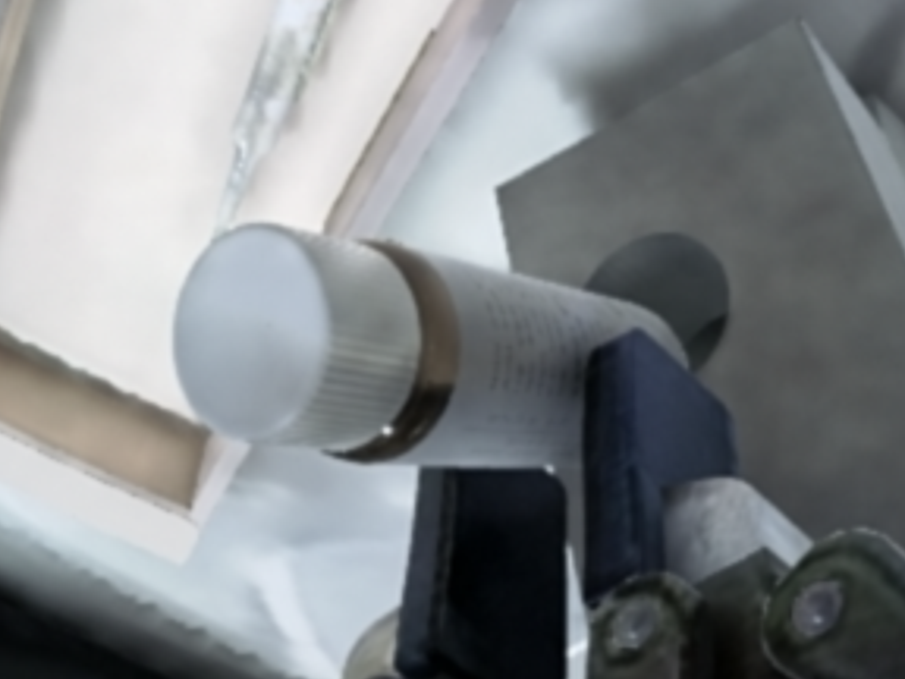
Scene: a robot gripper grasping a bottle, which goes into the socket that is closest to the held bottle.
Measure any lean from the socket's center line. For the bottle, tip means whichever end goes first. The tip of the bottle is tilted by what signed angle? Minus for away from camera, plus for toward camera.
-11°
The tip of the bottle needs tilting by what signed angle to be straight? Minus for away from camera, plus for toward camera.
+11°
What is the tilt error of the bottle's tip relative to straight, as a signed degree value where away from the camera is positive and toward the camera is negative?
+11°
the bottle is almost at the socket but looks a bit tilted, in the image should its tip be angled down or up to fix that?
its tip should be angled down.
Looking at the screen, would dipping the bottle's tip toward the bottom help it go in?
Yes
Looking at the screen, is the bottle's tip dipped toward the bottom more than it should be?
No
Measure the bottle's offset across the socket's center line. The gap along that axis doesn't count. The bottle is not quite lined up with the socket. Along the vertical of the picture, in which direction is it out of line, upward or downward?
Downward
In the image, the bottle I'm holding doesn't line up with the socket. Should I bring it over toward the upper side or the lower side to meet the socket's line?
upper
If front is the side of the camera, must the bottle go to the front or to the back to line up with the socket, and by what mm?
To the back, 15 mm.
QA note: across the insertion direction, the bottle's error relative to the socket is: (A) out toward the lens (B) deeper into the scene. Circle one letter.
A
